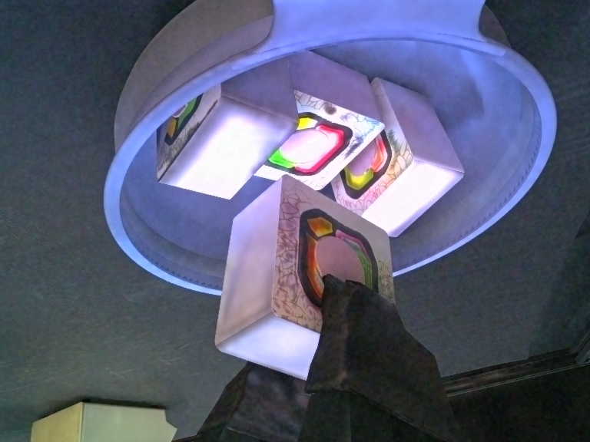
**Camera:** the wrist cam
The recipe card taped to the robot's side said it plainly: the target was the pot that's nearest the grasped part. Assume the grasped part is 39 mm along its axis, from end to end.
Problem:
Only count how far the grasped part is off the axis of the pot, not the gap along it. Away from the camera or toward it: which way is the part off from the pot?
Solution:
toward

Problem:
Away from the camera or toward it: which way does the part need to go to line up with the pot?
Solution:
away

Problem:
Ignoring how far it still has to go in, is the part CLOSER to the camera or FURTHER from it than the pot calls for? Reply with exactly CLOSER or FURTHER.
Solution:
CLOSER

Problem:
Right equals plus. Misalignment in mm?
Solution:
-6 mm

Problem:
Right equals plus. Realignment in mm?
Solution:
6 mm

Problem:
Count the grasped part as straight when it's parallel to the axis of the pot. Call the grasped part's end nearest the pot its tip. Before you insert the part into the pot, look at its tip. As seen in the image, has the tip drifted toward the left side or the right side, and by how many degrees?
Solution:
The right side, 10 degrees

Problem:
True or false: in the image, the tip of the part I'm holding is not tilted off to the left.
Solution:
True

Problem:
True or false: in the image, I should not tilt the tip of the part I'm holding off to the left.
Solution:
False

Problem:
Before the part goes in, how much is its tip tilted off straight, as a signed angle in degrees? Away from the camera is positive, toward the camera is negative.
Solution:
+9°

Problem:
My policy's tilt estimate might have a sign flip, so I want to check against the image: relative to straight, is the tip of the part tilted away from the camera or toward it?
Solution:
The tip is tilted away from the camera.

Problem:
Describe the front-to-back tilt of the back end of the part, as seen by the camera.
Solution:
Leaning toward the camera
